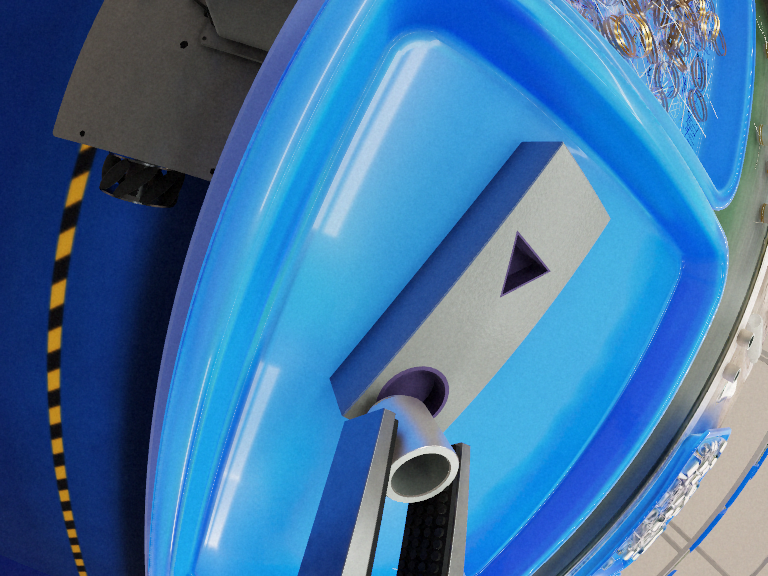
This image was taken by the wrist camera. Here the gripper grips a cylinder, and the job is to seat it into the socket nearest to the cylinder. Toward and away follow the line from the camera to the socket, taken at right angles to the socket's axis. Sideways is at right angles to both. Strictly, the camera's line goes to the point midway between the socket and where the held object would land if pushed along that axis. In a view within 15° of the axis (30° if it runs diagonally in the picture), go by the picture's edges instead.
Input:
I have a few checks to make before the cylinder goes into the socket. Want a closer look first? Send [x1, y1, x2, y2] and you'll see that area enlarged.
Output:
[300, 330, 510, 540]
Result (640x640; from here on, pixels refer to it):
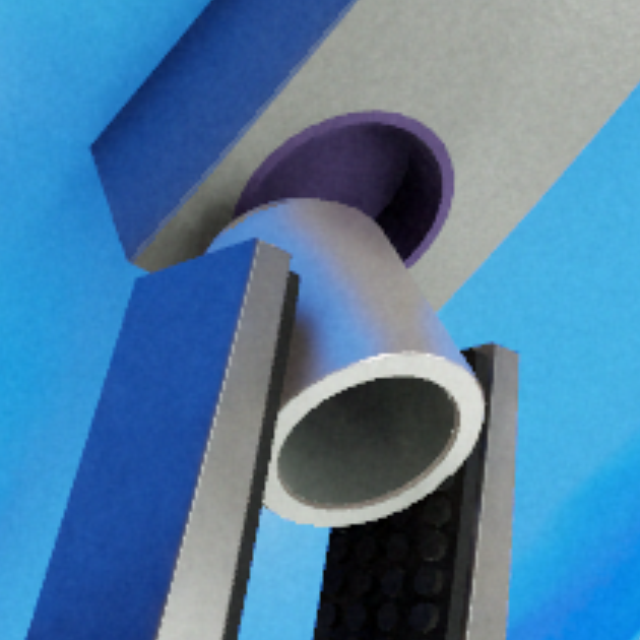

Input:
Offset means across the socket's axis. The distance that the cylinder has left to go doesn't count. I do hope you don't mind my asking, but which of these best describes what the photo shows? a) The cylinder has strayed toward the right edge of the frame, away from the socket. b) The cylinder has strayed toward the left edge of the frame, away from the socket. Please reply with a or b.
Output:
b

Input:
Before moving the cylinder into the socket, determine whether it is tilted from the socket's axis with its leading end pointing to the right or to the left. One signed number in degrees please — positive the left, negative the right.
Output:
-1

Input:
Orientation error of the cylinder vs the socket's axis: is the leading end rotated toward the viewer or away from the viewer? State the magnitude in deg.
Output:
3 degrees away

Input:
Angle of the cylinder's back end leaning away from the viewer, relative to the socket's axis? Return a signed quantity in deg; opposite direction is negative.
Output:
-3
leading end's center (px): (284, 269)
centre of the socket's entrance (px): (346, 213)
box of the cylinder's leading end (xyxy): [198, 196, 367, 336]
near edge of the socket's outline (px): (306, 140)
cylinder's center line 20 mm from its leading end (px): (336, 376)
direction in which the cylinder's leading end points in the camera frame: [-0.25, -0.29, 0.92]

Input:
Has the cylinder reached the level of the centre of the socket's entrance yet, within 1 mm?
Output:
no
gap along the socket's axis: 4 mm
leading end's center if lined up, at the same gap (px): (357, 231)
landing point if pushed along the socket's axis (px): (274, 250)
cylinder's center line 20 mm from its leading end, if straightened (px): (343, 379)
